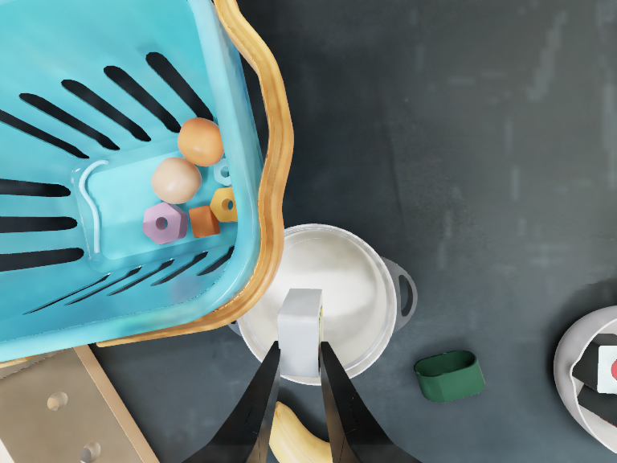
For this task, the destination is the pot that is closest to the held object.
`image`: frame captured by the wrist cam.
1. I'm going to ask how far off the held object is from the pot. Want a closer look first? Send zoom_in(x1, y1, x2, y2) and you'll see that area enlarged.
zoom_in(160, 183, 440, 463)
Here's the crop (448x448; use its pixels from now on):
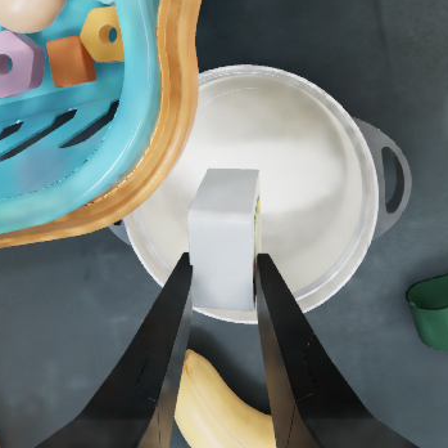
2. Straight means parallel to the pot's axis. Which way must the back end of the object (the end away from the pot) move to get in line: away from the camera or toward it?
Toward it
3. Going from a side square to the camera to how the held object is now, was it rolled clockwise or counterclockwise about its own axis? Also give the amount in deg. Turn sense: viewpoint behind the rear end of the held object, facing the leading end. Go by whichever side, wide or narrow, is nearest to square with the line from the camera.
14.6° counterclockwise
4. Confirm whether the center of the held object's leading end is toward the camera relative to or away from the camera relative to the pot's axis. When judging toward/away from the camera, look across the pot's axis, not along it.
Away
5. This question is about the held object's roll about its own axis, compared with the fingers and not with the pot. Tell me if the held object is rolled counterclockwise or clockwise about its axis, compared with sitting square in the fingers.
Counterclockwise
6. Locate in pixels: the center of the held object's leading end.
(235, 207)
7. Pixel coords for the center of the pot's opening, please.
(245, 194)
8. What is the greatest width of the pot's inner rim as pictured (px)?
256
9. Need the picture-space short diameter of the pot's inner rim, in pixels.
247
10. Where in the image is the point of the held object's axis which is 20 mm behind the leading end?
(228, 236)
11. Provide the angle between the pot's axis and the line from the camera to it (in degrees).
17.8
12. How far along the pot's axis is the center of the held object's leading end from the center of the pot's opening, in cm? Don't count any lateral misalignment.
0.98 cm
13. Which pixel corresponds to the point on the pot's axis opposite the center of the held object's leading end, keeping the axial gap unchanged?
(243, 202)
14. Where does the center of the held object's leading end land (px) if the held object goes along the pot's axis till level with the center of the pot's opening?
(237, 199)
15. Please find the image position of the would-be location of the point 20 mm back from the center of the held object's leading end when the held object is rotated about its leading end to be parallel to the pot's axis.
(230, 226)
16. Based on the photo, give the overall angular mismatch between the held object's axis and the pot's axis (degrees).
11.3
